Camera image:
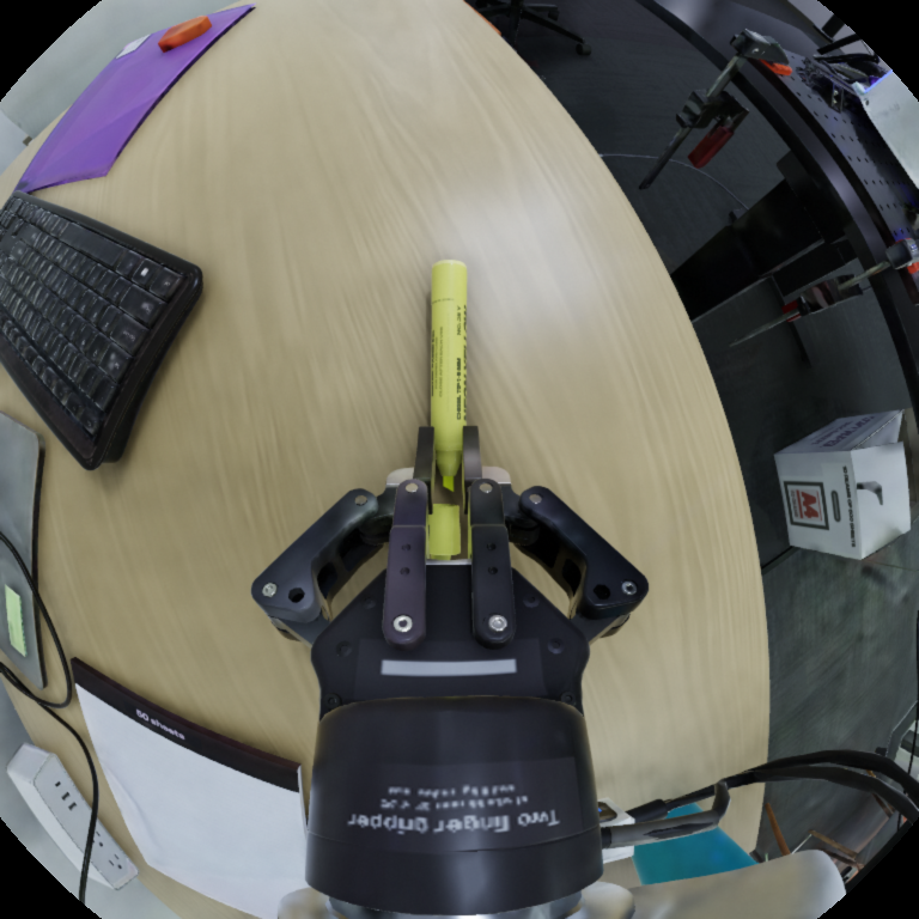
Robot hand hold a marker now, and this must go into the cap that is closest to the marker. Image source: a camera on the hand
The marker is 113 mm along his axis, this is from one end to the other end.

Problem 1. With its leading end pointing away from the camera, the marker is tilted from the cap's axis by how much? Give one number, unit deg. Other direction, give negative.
4
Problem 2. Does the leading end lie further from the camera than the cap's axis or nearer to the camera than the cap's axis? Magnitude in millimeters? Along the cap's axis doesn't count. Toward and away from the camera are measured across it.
Hard to tell from this view: somewhere between 1.0 mm nearer and 26.0 mm further. I'd look again from closer, or from another side.
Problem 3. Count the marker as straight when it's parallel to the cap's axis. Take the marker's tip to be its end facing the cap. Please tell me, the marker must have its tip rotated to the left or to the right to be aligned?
To the left.
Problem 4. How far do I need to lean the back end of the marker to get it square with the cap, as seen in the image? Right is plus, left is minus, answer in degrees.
3°
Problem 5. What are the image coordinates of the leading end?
(450, 491)
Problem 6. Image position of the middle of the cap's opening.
(443, 505)
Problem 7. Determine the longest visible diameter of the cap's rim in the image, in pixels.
27
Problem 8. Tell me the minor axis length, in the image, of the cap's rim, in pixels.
2
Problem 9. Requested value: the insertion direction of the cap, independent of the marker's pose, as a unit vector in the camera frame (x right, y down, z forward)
[-0.06, 1.00, -0.03]
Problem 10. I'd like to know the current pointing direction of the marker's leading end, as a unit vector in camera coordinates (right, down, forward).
[0.00, 1.00, 0.04]
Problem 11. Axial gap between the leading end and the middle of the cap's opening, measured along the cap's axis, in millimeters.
6.7 mm
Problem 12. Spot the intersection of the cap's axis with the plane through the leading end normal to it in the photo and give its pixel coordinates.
(444, 491)
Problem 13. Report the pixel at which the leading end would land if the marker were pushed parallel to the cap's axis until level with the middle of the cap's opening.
(449, 505)
